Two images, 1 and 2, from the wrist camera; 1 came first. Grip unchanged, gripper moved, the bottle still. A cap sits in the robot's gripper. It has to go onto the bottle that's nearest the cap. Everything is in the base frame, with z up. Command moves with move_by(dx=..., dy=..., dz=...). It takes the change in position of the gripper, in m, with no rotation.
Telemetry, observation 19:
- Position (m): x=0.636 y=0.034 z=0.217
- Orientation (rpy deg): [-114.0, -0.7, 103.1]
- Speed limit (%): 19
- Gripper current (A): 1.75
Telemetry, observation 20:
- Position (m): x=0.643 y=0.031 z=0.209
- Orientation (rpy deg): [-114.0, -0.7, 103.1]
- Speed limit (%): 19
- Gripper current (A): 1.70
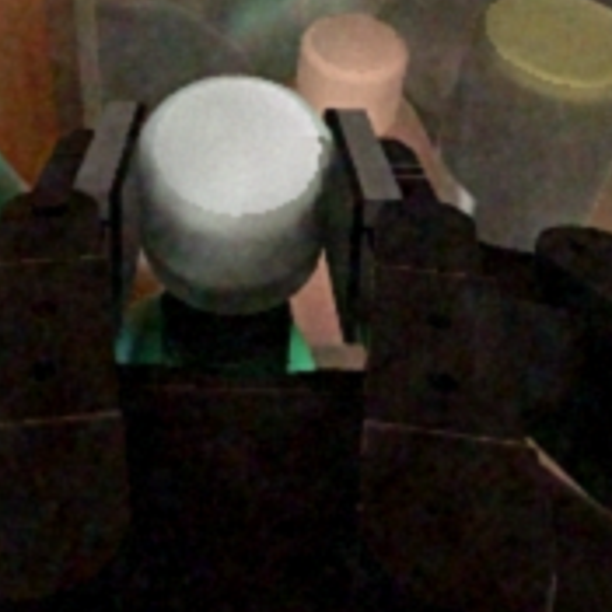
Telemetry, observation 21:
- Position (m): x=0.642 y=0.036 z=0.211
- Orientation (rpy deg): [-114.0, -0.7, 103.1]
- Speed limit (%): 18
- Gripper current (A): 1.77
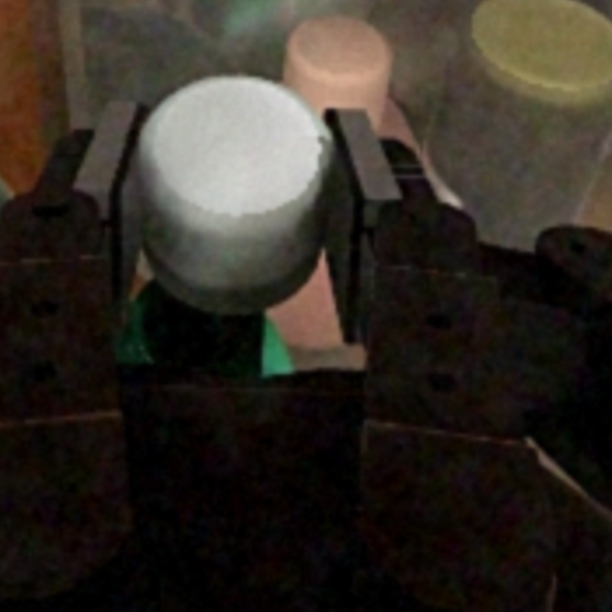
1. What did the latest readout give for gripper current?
1.77 A
